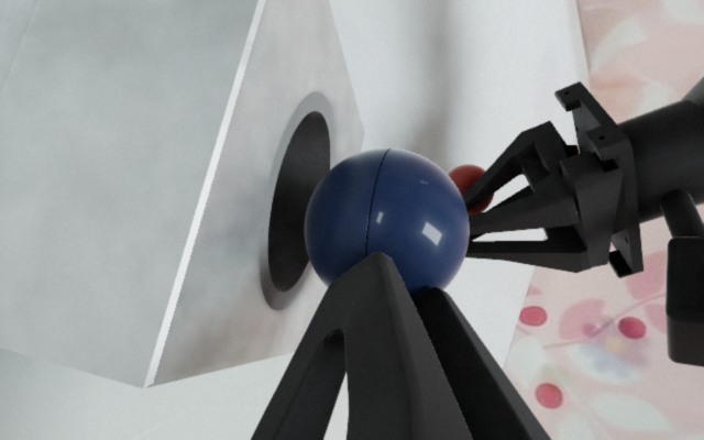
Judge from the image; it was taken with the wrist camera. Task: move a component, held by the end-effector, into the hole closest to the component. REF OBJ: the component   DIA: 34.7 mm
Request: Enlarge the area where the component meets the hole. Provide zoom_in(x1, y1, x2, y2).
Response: zoom_in(110, 10, 530, 430)
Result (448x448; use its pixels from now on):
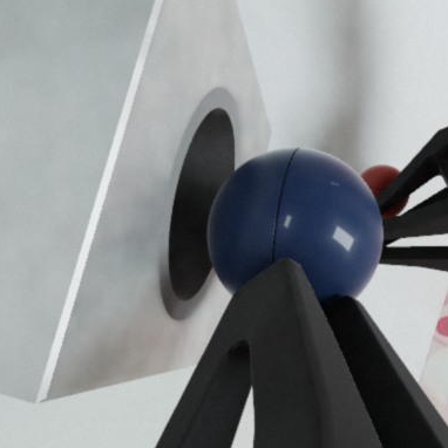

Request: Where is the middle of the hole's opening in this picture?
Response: (206, 205)

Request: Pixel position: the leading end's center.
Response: (212, 225)

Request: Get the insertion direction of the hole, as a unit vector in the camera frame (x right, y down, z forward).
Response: [-0.97, -0.19, 0.17]

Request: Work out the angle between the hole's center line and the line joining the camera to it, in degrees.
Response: 74°

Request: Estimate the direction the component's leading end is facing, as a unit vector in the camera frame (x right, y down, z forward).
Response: [-0.96, -0.10, 0.26]

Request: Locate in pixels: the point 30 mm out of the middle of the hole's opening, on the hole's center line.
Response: (348, 233)

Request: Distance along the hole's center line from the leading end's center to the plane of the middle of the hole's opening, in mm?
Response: 2.2 mm

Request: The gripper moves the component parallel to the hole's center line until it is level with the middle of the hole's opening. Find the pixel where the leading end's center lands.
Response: (203, 223)

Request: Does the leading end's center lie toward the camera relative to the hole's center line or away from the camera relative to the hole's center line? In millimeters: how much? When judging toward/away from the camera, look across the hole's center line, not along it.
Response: toward, 0.1 mm

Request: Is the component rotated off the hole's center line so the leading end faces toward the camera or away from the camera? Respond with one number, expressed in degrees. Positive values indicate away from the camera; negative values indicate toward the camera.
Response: 5

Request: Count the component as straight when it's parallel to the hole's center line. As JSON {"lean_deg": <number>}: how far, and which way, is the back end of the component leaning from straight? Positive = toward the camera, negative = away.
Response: {"lean_deg": 5}

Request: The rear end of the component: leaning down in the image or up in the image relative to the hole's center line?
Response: up

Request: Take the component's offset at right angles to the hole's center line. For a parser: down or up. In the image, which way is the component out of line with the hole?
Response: down

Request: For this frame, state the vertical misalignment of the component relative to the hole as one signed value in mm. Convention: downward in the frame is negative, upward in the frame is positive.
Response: -3.9 mm
